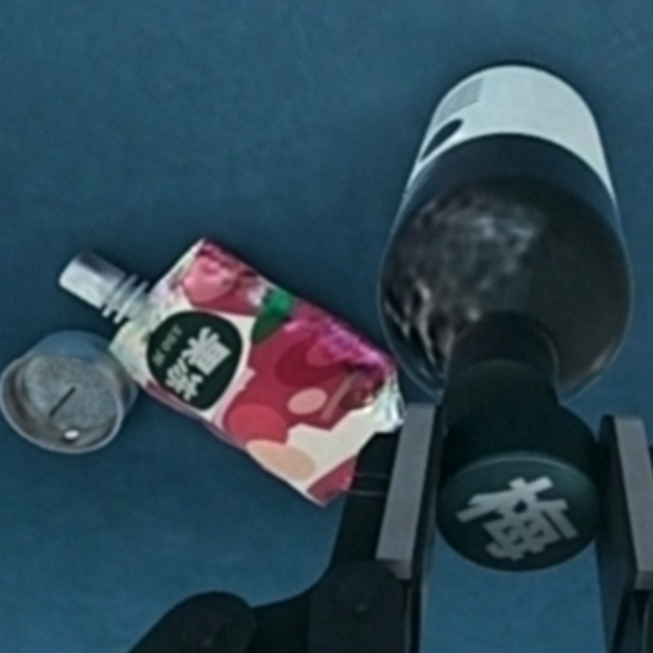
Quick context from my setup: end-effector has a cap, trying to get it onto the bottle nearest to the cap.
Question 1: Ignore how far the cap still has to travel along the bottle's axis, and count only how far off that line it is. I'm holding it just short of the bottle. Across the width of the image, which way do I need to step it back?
To the left.
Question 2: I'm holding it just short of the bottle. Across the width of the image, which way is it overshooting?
To the right.
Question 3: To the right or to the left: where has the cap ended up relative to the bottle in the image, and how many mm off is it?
To the right, 4 mm
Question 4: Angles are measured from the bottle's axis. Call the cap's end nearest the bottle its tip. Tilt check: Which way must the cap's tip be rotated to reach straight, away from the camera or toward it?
The tip must be rotated 6° away from the camera.
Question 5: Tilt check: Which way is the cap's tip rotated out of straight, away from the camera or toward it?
The tip is rotated 6° toward the camera.
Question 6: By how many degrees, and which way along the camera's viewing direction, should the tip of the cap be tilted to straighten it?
6° away from the camera
